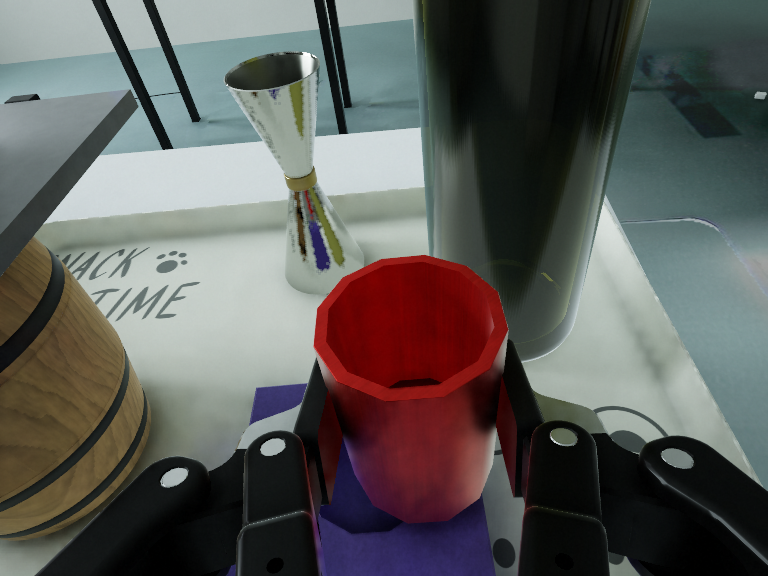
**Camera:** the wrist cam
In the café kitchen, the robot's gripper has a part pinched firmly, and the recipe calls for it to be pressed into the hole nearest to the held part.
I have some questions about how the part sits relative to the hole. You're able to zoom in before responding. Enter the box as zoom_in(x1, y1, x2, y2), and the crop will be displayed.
zoom_in(190, 156, 610, 576)
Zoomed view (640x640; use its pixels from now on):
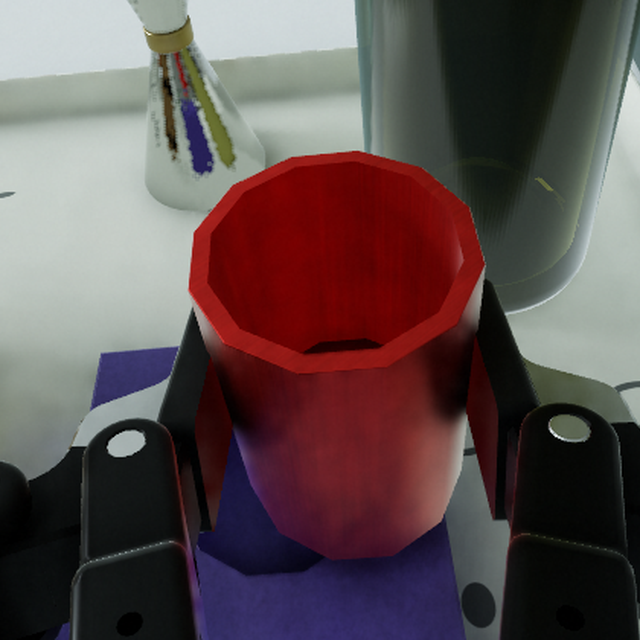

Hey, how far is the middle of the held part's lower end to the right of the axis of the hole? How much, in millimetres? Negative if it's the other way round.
17.7

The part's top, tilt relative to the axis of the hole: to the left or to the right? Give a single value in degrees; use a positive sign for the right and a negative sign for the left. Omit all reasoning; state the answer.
1

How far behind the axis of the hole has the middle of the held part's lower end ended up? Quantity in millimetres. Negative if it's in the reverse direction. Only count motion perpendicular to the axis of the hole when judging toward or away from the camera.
-4.4

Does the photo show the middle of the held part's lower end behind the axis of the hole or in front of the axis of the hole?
in front

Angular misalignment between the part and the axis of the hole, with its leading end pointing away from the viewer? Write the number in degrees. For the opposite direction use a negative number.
0

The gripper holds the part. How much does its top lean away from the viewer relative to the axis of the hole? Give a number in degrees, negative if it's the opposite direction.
0
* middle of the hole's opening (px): [274, 468]
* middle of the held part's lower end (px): [353, 451]
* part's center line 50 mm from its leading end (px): [338, 310]
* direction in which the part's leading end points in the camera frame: [0.10, 0.71, 0.70]

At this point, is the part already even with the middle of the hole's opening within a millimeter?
no
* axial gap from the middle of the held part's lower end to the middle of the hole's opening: 8.8 mm
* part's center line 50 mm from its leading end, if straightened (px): [336, 311]
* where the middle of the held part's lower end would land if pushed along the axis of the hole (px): [355, 470]
